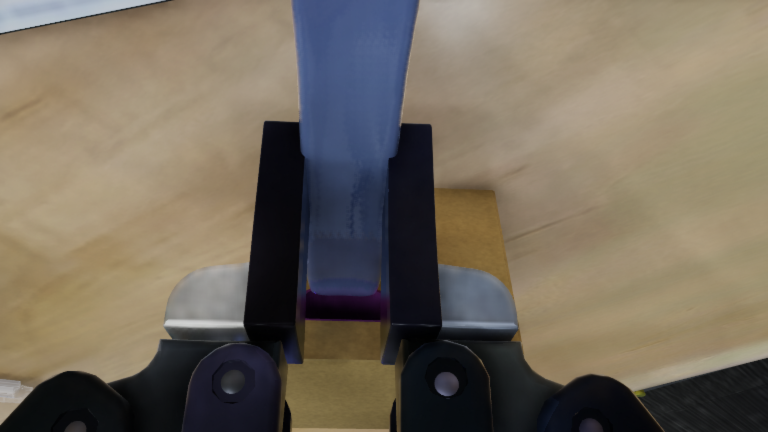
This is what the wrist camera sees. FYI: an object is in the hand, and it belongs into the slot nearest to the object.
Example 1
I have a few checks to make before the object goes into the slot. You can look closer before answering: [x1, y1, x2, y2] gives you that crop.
[140, 100, 470, 430]
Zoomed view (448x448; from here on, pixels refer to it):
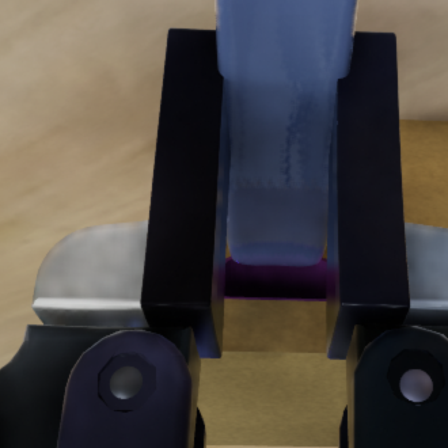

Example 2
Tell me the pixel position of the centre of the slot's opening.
[277, 274]

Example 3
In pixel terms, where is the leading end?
[276, 260]

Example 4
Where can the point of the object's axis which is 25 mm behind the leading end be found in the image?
[278, 209]

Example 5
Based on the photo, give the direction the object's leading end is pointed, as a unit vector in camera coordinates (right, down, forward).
[-0.07, 0.46, 0.88]

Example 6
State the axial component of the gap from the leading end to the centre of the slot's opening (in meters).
0.0026

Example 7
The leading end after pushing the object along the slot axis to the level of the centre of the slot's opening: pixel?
[276, 267]

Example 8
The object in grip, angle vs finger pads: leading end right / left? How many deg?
1 degree left

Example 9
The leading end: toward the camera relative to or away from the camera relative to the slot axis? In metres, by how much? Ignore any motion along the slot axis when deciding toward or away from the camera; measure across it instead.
0.0015 m away

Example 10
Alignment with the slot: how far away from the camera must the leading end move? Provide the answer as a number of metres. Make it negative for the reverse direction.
-0.0015

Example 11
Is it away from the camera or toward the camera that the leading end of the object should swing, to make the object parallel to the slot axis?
toward

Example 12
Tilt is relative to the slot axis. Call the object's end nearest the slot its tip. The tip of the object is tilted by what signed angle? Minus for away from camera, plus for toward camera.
-14°
